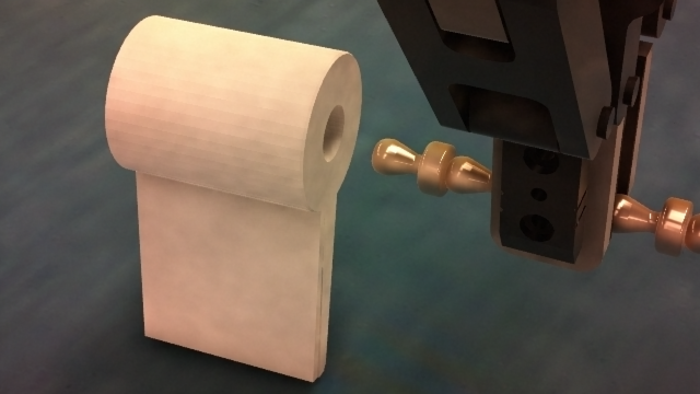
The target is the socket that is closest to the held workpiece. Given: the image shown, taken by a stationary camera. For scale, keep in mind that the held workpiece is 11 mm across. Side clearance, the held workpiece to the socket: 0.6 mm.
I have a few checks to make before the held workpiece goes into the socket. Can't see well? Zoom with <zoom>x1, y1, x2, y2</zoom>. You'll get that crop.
<zoom>270, 0, 570, 300</zoom>
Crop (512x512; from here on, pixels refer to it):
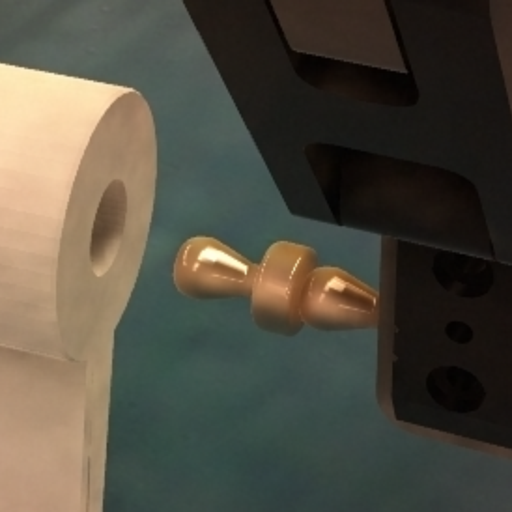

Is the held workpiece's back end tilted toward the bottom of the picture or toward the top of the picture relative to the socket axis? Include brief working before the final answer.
Leading end at [180, 263]
20 mm back along its center line: [336, 301]
If it were straight, that would be at [339, 297]
The difference has a component of 4.6 px toward the bottom of the picture
At about 8.48 px/mm, that's 4.6 / 8.48 = 0.5 mm
Its back end leans asin(0.5 / 20) = 1° that way, so its leading end points toward the top of the picture
So: down

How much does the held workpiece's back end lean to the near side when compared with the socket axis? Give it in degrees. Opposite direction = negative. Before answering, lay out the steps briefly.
Leading end at [180, 263]
20 mm back along its center line: [336, 301]
If it were straight, that would be at [339, 297]
The difference has a component of 1.7 px to the near side
At about 1.69 px/mm, that's 1.7 / 1.69 = 1.0 mm
Its back end leans asin(1.0 / 20) = 3° that way, so its leading end points to the far side
So: 3

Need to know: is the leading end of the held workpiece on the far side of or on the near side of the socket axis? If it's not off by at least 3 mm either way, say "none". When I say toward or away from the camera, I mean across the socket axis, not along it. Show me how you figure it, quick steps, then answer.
Leading end at [180, 263], socket at [108, 227]
Gap along the axis ≈ 9.8 mm
Pushed straight in, it lands at [104, 247]
Its miss has a component of 0.3 px to the far side
Scale that way ≈ 2.54 px/mm
Offset = 0.3 / 2.54 = 0.1 mm
So: none
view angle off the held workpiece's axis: 71 deg
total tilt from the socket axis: 3 deg
